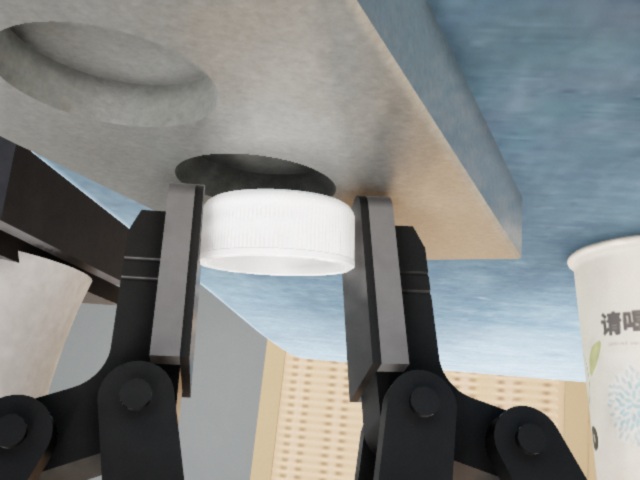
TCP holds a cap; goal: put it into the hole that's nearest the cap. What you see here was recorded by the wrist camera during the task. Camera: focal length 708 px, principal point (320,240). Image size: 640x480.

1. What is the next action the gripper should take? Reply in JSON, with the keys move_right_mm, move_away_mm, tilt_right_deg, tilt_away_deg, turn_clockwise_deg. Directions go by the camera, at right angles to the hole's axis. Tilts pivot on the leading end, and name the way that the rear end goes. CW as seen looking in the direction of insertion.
{"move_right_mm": -5.2, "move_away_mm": -2.0, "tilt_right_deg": -3, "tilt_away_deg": -4, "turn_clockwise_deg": 0}
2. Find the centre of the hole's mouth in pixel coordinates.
(256,183)
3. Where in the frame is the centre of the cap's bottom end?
(279,203)
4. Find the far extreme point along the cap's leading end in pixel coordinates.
(276,218)
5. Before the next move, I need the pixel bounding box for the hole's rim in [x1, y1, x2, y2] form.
[175, 153, 335, 206]
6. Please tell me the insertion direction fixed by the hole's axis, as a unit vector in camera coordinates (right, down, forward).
[0.09, -0.97, 0.24]
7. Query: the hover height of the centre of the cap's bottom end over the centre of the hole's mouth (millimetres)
3.3 mm
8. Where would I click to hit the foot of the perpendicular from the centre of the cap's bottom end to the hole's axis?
(254,198)
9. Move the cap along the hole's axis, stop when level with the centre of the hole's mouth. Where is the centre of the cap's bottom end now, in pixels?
(280,188)
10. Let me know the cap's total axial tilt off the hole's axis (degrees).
5°
